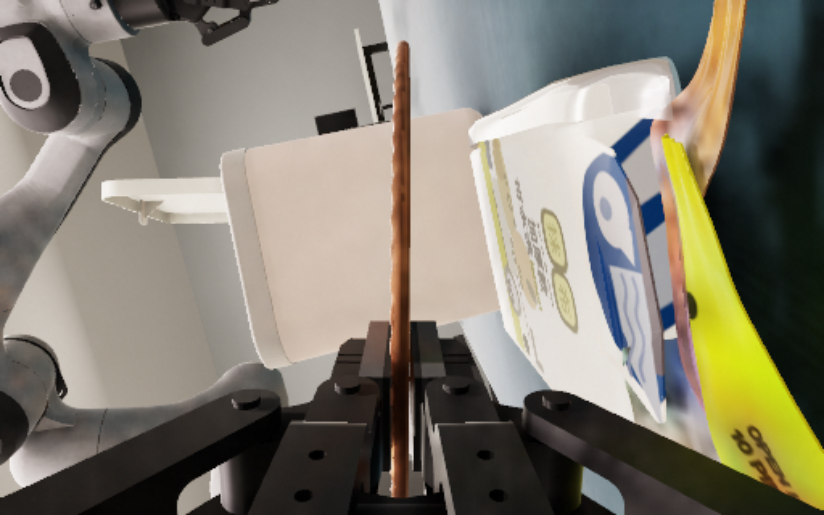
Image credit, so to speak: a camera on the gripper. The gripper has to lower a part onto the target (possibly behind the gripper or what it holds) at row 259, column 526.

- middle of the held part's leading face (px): (408, 284)
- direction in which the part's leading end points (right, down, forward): [1.00, 0.00, 0.01]
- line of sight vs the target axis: 78°
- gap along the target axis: 44.2 mm
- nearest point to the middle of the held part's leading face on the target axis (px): (408, 285)
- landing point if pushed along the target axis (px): (529, 257)
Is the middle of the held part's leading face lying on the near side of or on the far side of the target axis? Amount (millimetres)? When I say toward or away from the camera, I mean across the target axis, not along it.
Unclear from this view: probably between 11.0 mm to the near side and 1.0 mm to the far side. I'd look again from closer, or from another side.
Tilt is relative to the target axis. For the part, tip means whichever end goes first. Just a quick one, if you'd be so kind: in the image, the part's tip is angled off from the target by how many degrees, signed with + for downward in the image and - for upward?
+13°
